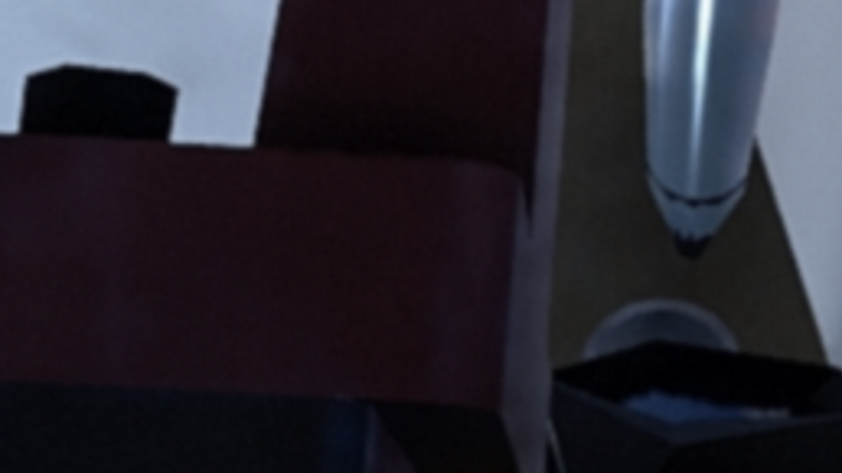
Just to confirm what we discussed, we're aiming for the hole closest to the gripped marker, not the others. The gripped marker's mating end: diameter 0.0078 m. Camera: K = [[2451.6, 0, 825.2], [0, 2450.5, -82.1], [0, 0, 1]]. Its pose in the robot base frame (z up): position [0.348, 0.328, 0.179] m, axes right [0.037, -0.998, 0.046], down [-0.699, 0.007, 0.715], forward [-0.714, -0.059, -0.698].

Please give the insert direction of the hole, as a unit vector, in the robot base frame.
[-1.00, 0.00, 0.00]
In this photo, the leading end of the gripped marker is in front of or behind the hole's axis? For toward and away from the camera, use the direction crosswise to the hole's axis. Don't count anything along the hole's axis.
behind
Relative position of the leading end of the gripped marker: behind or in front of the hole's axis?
behind
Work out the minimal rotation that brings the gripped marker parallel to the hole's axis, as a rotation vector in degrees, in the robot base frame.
[0, 1, 3]
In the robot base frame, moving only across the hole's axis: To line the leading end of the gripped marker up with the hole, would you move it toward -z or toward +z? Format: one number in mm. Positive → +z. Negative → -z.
7.9
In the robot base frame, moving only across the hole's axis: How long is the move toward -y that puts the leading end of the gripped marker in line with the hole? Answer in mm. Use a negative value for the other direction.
-2.2
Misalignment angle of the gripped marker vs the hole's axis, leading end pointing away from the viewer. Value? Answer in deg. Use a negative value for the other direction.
1
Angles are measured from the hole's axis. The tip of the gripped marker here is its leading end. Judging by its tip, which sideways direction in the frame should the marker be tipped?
Right
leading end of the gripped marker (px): (691, 247)
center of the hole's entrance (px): (661, 364)
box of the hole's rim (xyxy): [593, 309, 728, 422]
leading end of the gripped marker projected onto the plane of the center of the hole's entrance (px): (691, 272)
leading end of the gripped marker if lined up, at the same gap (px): (660, 340)
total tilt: 3°
